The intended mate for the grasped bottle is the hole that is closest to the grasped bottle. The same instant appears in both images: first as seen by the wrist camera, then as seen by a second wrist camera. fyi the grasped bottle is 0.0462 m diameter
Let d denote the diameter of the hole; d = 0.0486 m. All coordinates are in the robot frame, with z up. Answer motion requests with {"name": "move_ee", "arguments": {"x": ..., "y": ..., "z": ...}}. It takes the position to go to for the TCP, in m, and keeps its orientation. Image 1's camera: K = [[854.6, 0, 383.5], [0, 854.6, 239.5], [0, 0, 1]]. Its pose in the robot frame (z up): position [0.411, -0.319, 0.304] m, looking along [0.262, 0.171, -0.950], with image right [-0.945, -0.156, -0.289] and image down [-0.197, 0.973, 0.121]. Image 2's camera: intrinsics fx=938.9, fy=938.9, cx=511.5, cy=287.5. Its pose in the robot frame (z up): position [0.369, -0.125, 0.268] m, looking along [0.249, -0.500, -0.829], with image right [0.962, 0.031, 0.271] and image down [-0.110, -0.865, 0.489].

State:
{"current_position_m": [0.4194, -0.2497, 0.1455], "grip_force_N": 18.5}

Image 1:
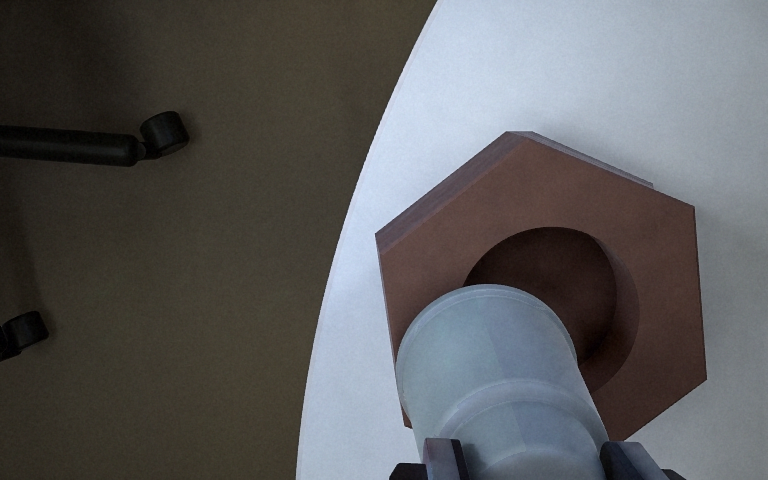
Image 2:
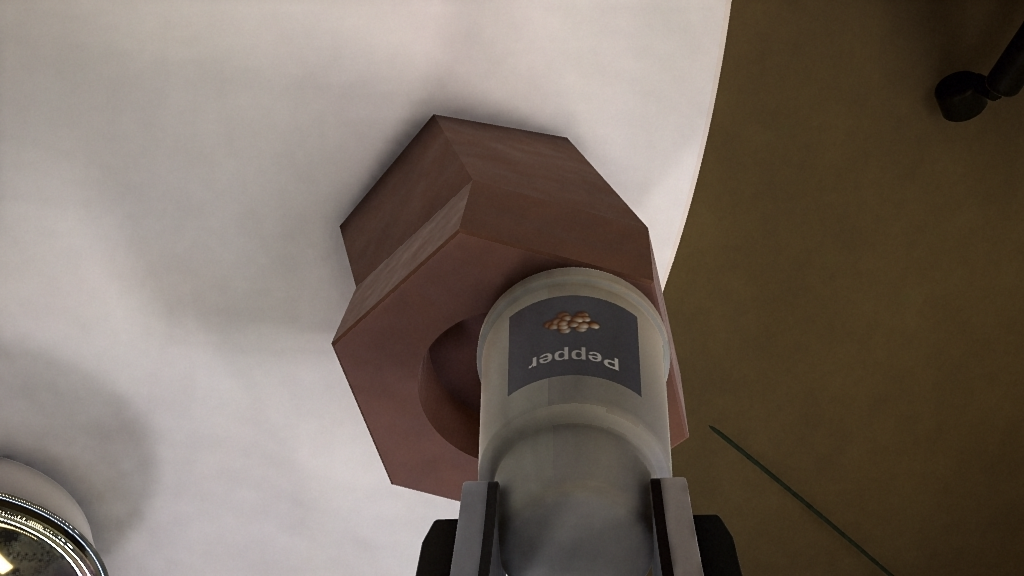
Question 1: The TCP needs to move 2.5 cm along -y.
{"name": "move_ee", "arguments": {"x": 0.4194, "y": -0.2747, "z": 0.1455}}

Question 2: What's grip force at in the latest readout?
18.5 N
